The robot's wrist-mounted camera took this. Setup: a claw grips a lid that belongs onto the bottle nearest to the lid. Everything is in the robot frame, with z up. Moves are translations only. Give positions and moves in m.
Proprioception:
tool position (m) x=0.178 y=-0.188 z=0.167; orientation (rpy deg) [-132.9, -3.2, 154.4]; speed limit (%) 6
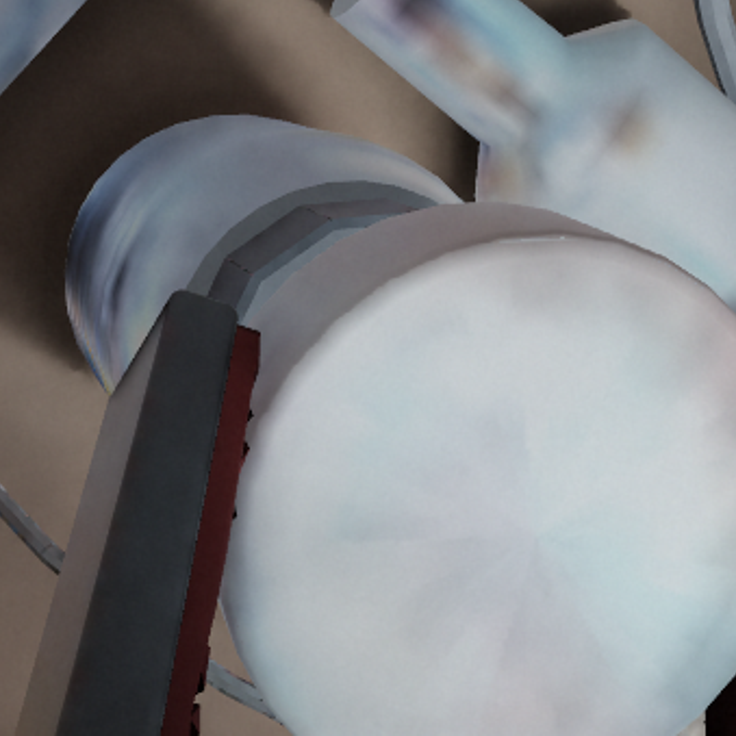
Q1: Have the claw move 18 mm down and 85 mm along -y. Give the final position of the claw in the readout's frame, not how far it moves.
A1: x=0.178 y=-0.273 z=0.149
